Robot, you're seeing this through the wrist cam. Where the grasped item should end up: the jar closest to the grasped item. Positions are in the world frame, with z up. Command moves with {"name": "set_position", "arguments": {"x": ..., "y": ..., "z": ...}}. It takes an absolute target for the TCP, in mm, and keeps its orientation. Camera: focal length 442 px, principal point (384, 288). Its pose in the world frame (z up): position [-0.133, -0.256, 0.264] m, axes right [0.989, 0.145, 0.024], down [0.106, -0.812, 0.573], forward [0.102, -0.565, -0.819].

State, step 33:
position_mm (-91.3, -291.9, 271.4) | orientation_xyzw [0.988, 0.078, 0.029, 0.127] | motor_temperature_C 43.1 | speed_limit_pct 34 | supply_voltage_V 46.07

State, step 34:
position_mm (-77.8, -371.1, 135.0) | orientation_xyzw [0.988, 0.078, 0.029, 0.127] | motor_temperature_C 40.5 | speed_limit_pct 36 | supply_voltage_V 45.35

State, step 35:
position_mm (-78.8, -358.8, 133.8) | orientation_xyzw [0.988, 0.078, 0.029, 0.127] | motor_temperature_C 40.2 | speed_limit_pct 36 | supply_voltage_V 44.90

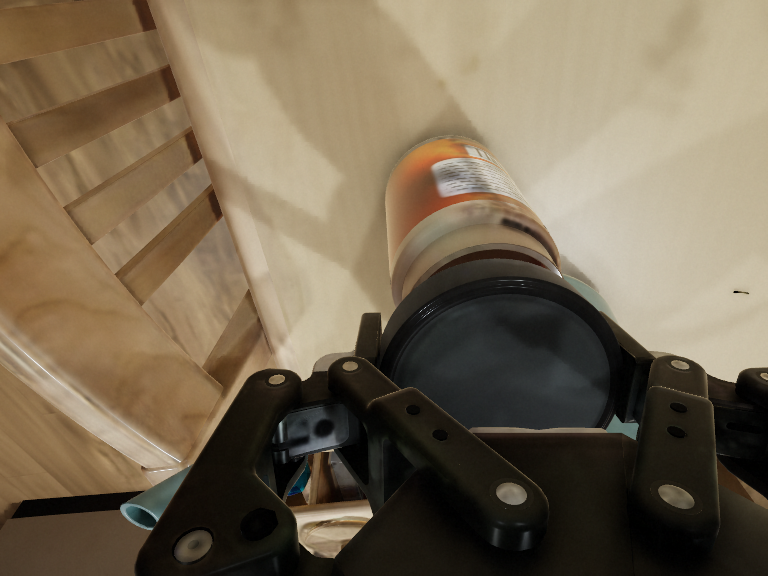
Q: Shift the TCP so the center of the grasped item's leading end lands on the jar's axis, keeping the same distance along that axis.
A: {"name": "set_position", "arguments": {"x": -70.8, "y": -363.7, "z": 133.8}}
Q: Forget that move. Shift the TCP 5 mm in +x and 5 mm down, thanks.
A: {"name": "set_position", "arguments": {"x": -73.8, "y": -358.8, "z": 128.8}}
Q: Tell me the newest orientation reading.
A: [0.988, 0.078, 0.029, 0.127]
